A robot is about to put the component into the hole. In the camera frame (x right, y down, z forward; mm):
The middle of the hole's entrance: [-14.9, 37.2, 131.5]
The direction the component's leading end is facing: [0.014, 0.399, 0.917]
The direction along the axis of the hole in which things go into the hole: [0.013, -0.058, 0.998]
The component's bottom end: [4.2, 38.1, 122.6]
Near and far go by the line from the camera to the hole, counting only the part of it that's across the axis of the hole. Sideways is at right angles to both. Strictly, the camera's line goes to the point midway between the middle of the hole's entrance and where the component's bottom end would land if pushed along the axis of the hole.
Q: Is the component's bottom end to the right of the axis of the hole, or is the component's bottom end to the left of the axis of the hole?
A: right
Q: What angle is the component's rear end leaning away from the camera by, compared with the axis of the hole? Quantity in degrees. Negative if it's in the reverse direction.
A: -26.6
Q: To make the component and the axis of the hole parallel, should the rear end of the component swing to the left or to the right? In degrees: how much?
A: 4.1° right
